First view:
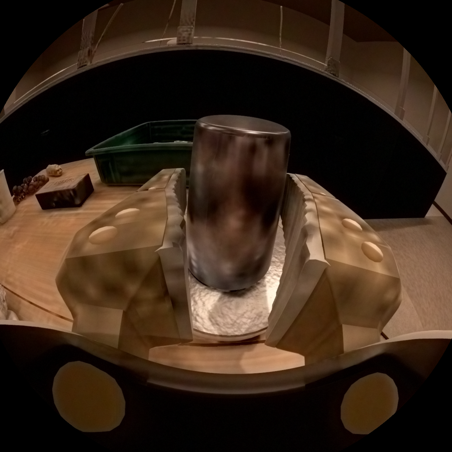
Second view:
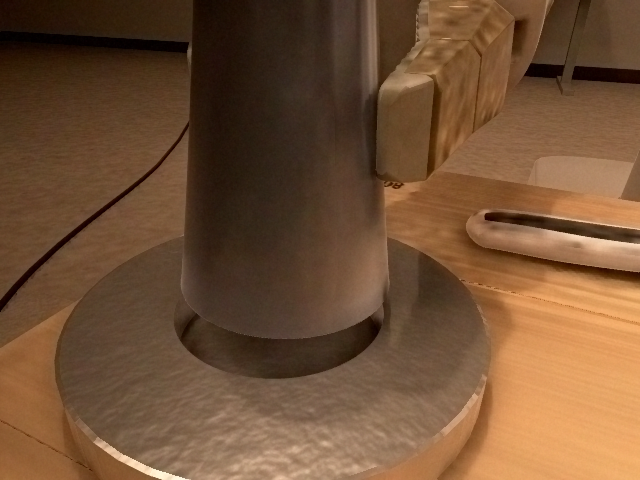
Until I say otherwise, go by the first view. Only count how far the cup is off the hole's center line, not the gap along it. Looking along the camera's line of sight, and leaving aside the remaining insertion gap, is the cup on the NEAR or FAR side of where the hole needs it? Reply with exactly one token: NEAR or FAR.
NEAR
